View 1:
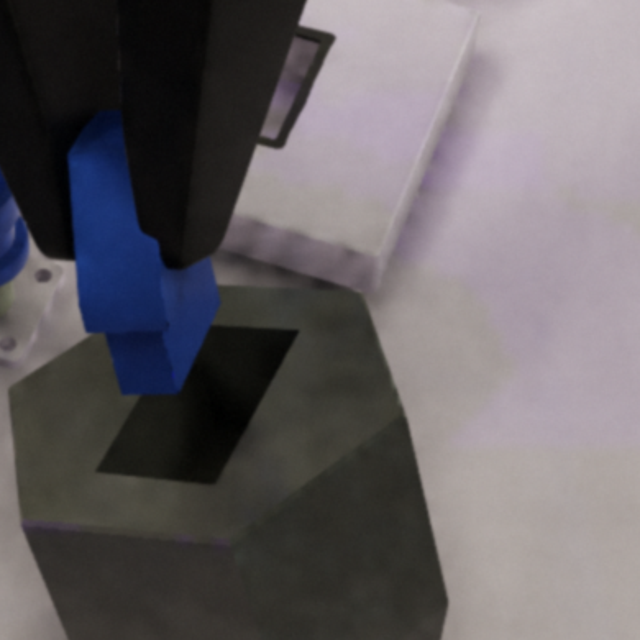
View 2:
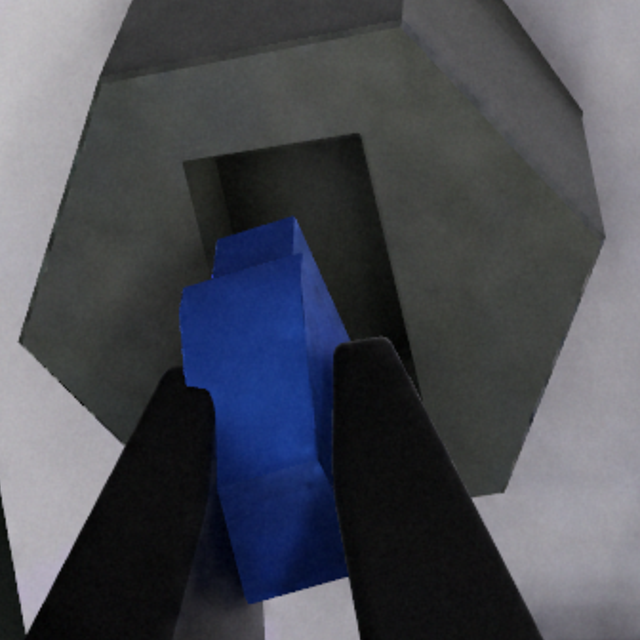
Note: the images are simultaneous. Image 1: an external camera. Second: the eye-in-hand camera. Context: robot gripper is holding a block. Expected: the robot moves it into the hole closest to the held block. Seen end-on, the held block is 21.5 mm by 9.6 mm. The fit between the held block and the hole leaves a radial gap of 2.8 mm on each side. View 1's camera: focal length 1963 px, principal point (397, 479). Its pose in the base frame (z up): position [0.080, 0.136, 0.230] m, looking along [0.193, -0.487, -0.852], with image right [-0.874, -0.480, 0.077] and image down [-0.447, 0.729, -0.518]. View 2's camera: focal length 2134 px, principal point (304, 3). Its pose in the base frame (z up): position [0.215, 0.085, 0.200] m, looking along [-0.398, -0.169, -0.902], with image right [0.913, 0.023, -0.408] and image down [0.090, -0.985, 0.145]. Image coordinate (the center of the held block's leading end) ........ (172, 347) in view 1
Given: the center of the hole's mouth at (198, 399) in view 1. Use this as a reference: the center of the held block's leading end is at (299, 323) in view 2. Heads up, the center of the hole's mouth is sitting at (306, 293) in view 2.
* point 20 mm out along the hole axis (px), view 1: (153, 256)
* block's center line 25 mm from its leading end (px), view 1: (122, 143)
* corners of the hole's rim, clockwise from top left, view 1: (184, 323), (299, 329), (215, 484), (91, 474)
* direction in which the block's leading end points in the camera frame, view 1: [0.14, 0.80, 0.58]
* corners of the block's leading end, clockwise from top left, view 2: (216, 239), (294, 213), (379, 405), (303, 428)
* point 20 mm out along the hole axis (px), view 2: (292, 410)
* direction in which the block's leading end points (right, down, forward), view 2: [0.04, -0.40, 0.92]
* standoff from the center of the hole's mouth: 9 mm
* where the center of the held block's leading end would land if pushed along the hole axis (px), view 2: (305, 276)
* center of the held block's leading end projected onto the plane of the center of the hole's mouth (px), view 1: (191, 408)

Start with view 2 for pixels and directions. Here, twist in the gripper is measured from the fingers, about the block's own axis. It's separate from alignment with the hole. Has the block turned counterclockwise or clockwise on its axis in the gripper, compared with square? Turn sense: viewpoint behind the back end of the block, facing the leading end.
counterclockwise

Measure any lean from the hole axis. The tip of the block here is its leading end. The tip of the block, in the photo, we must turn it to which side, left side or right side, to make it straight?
right

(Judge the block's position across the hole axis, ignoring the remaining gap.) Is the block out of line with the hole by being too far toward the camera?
Yes

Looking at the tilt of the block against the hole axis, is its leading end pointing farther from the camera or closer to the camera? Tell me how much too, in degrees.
closer, 5.6°

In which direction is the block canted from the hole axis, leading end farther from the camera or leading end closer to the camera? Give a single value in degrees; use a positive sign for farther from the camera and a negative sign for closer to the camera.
-5.6

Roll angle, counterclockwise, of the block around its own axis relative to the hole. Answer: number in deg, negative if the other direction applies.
8.8

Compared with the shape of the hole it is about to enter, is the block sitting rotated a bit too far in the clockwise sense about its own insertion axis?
No

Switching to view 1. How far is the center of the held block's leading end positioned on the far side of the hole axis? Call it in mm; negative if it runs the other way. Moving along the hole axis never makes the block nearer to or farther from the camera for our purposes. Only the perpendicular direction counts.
-1

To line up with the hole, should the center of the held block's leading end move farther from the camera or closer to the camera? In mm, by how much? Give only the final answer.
farther, 1 mm
